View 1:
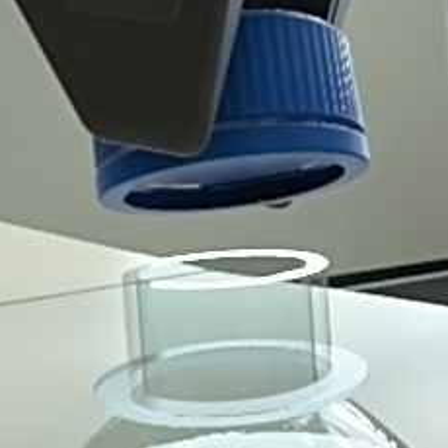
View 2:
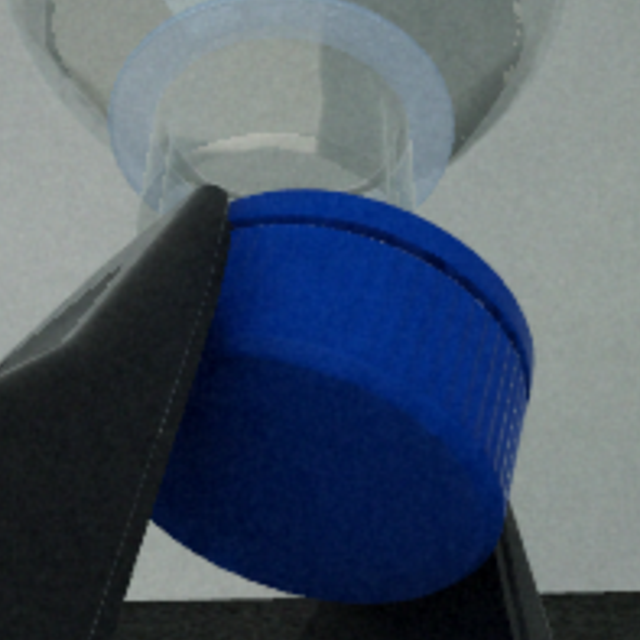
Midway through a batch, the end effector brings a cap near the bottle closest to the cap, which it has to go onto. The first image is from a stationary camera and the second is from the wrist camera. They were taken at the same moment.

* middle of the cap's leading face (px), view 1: [235, 187]
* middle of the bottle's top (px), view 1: [224, 267]
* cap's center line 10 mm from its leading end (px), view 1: [223, 101]
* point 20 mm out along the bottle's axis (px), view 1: [213, 95]
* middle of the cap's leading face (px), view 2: [344, 335]
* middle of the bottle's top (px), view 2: [277, 238]
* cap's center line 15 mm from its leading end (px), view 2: [290, 489]
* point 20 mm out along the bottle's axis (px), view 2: [268, 440]
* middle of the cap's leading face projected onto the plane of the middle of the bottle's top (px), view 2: [343, 246]
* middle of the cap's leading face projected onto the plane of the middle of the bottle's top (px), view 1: [240, 273]
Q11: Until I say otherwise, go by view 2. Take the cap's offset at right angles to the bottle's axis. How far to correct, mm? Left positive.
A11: 5.6 mm
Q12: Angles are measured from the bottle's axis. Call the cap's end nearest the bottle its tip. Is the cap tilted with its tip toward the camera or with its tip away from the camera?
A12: It's tilted 4° with its tip away from the camera.
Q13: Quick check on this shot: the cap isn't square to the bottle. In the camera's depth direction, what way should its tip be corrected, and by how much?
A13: Toward the camera, 4°
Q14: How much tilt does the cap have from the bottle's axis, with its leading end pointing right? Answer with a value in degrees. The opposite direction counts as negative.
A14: 15
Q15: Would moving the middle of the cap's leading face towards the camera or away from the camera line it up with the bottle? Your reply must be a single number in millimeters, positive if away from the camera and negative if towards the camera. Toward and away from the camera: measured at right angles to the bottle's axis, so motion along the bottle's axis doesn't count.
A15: -0.9
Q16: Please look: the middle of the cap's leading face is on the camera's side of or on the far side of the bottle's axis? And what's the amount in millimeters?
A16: far side, 0.9 mm
